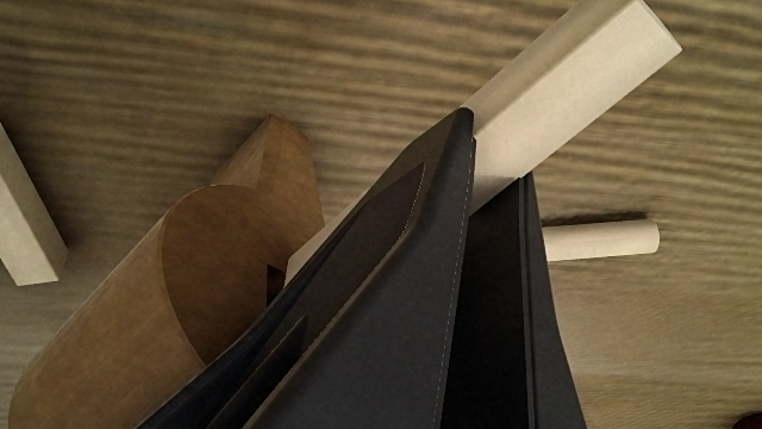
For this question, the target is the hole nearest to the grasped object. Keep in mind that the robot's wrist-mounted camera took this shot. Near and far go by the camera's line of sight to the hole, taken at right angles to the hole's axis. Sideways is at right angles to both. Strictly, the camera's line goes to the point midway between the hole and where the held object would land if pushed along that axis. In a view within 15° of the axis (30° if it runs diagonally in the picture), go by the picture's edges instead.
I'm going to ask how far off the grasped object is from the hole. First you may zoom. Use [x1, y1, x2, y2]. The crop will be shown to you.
[250, 230, 380, 360]
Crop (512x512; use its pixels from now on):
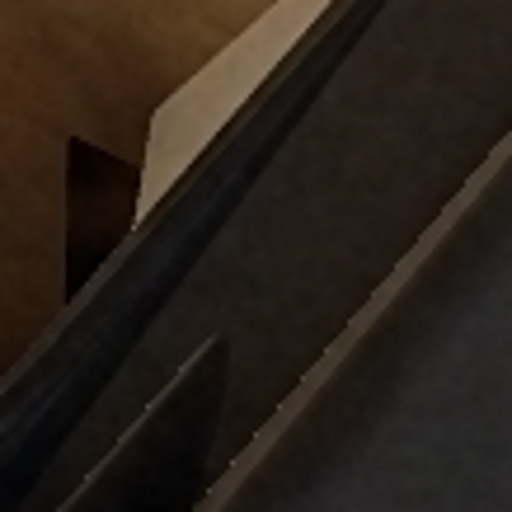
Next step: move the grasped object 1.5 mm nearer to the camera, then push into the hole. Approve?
Not yet. Twist the grasped object 8° anticlockwise, as seen from its rear end. Then make that move, and push it straight in.
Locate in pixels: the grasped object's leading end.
[230, 251]
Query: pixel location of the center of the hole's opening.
[176, 288]
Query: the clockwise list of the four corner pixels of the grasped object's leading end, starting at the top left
[149, 109], [327, 230], [313, 399], [122, 275]
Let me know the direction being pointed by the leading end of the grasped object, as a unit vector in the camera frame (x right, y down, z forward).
[-0.68, 0.58, 0.43]
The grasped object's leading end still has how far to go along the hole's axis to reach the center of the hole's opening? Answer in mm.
2.3 mm
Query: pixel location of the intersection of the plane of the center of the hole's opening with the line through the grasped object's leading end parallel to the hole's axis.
[197, 280]
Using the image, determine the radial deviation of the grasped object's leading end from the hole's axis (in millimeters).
1.6
